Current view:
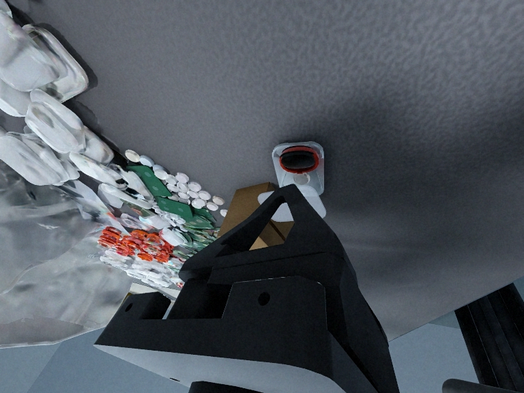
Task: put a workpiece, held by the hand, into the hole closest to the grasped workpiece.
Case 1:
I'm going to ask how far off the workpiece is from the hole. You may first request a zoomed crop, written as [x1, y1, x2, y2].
[200, 130, 340, 270]
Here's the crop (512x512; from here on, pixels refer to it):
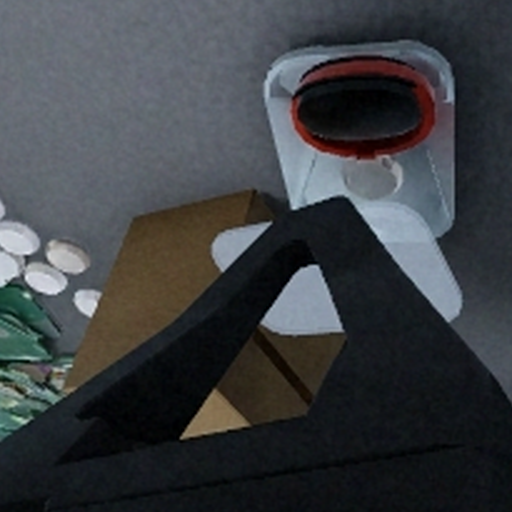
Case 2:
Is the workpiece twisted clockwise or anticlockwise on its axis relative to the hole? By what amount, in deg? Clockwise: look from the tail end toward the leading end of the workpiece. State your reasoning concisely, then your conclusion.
Across its leading end, its midline runs from [207, 247] to [264, 326]
Matched to the hole, that would run from [204, 252] to [266, 320]
So it's rolled about 7° clockwise
=> clockwise, 7°
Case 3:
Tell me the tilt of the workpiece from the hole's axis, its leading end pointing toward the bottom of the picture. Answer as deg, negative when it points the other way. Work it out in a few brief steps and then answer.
Leading end at [236, 288]
30 mm back along its center line: [359, 272]
If it were straight, that would be at [365, 268]
The difference has a component of 4.5 px toward the bottom of the picture
At about 5.09 px/mm, that's 4.5 / 5.09 = 0.9 mm
Its tail end leans asin(0.9 / 30) = 2° that way, so its leading end points toward the top of the picture
=> -2
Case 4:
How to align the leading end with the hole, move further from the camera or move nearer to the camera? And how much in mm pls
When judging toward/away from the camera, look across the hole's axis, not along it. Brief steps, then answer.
Leading end at [236, 288], hole at [286, 370]
Gap along the axis ≈ 1.1 mm
Pushed straight in, it lands at [232, 289]
Its miss has a component of 43.0 px nearer to the camera
Scale that way ≈ 2.1 px/mm
Offset = 43.0 / 2.1 = 20.5 mm
=> further, 20.5 mm
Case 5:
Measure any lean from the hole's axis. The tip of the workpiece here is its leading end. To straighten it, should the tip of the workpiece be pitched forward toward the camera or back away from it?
The tip should be pitched forward toward the camera.
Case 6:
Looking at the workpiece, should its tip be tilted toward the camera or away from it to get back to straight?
toward
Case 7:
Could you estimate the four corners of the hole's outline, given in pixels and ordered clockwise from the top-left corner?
[256, 324], [315, 398], [313, 412], [252, 339]
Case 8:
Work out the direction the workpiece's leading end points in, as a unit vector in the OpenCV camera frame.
[-0.79, 0.14, 0.60]
